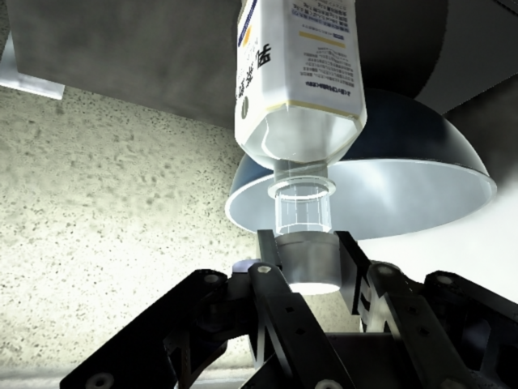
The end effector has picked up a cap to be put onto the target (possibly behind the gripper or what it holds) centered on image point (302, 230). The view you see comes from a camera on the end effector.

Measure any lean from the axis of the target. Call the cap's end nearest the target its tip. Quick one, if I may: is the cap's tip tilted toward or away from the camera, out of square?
Away

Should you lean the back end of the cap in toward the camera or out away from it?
away

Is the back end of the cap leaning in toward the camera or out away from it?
toward
